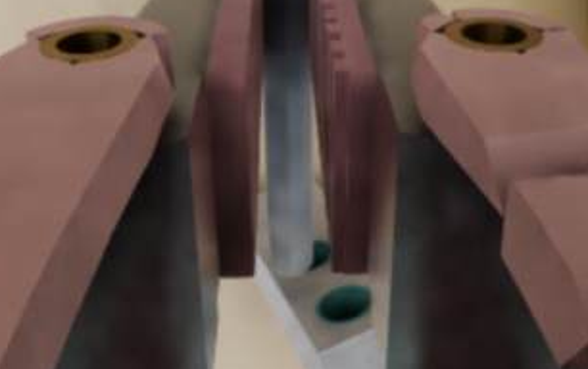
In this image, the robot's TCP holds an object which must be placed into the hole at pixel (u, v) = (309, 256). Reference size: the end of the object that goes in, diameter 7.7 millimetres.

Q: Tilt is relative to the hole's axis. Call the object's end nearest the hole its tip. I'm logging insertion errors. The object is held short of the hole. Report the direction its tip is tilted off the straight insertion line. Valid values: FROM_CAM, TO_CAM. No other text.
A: FROM_CAM
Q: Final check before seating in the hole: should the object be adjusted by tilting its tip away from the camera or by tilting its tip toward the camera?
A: It should be adjusted by tilting its tip 6° toward the camera.
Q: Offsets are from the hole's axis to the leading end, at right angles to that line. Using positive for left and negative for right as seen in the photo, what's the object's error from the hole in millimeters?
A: +3.6 mm
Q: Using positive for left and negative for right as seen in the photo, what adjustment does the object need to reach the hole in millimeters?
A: -3.6 mm
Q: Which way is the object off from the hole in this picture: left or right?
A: left
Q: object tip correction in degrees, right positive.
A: 14
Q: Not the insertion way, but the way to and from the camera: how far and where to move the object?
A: 6.4 mm farther from the camera
